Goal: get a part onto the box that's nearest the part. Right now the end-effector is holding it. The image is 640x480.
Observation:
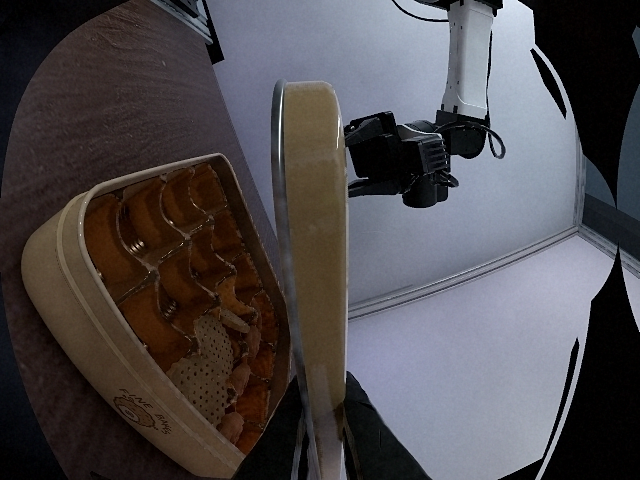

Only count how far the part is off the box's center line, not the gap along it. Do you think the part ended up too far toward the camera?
Yes
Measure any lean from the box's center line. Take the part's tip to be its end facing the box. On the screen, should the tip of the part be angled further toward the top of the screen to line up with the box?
No
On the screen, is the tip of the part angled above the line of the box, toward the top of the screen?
Yes
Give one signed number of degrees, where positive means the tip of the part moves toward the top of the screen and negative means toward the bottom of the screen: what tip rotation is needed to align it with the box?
-13
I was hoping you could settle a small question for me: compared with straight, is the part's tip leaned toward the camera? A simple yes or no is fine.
Yes
